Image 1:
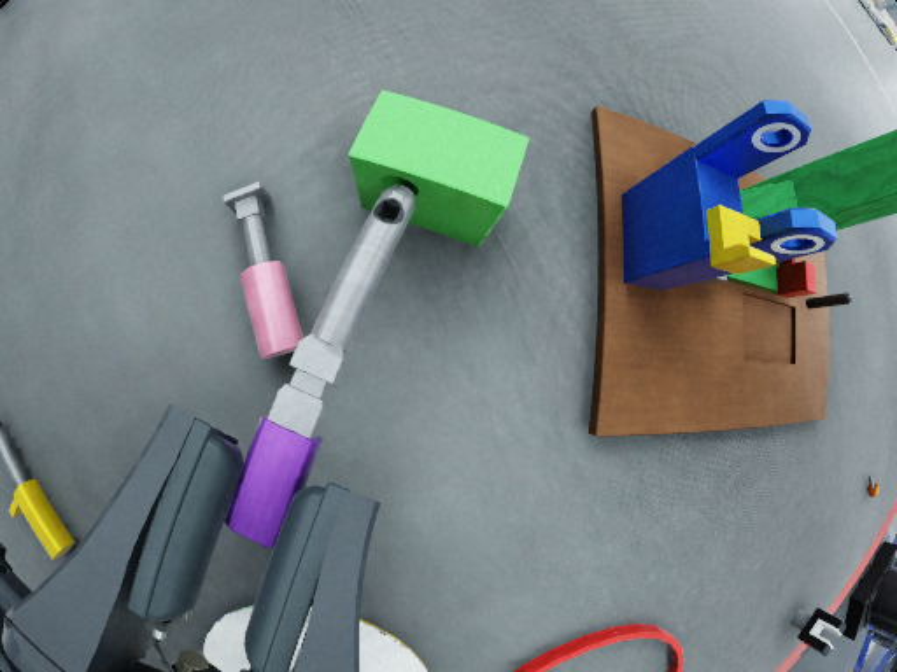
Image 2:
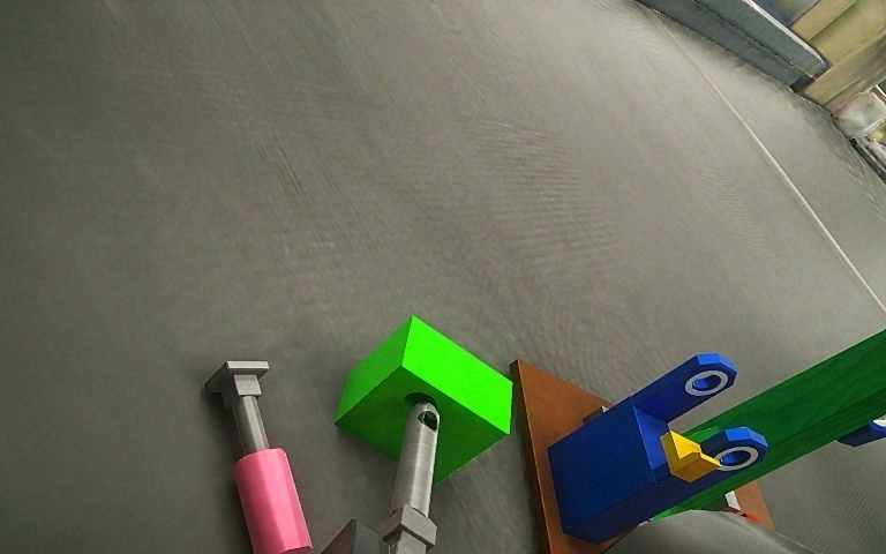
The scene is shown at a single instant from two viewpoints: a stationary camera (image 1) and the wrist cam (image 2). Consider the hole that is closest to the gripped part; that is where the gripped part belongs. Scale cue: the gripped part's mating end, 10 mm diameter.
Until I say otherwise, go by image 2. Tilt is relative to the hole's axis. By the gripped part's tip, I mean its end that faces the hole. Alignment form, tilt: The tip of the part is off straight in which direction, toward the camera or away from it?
The tip is off straight by 9° away from the camera.
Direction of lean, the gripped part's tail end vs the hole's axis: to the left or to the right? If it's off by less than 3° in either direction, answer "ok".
ok
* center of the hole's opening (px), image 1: (399, 186)
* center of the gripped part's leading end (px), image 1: (403, 192)
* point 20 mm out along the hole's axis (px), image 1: (373, 250)
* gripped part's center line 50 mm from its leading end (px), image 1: (320, 361)
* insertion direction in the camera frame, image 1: [0.31, -0.95, 0.09]
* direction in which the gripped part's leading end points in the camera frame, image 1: [0.35, -0.90, 0.24]
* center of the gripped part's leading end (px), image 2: (424, 410)
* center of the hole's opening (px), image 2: (419, 404)
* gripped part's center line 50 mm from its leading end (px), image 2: (406, 533)
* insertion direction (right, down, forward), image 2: [0.11, -0.61, 0.79]
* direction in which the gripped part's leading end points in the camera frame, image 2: [0.07, -0.48, 0.88]
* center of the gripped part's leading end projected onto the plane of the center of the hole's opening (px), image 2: (425, 406)
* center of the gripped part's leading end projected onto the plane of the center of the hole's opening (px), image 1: (405, 186)
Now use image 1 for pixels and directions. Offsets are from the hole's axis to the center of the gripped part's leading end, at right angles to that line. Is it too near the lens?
Yes
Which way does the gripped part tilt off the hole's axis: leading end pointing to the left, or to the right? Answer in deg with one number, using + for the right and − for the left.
5
